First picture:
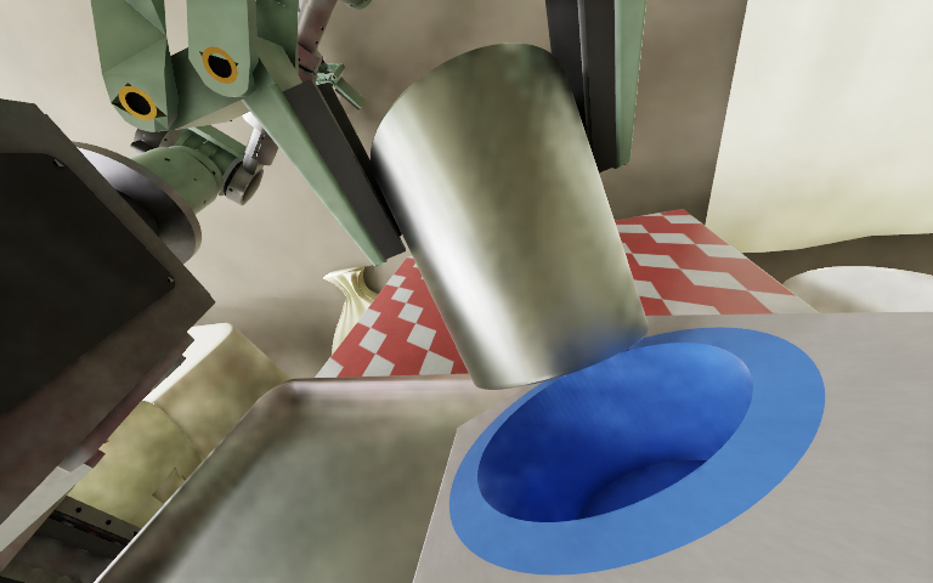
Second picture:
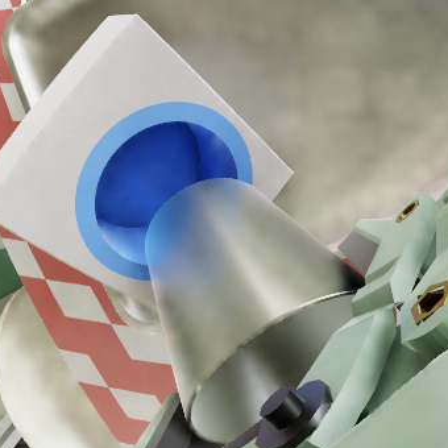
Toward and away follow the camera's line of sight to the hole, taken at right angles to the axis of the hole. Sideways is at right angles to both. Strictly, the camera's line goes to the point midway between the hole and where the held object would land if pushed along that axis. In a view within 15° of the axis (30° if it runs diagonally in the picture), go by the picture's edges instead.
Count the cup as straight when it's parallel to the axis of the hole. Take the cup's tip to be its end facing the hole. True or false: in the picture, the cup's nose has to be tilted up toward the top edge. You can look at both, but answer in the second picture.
False
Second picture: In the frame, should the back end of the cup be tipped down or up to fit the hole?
up
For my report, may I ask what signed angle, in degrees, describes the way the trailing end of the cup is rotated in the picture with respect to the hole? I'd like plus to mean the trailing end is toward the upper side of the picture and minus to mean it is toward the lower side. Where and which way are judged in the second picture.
-9.9°
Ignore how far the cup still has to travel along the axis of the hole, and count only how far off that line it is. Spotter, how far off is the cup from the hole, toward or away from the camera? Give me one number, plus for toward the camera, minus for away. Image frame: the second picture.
-19.2 mm
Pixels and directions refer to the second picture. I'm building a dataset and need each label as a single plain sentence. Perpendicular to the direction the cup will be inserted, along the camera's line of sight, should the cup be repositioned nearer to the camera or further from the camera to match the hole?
It should be repositioned nearer to the camera.
